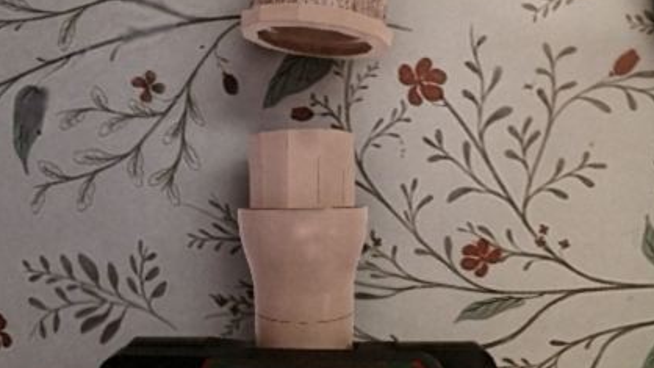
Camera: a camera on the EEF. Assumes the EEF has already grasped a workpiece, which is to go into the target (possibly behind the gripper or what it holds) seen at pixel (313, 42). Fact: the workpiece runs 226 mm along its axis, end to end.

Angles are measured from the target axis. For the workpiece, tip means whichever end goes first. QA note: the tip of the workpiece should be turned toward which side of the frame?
Right
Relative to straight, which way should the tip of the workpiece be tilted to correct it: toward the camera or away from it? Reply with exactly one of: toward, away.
toward
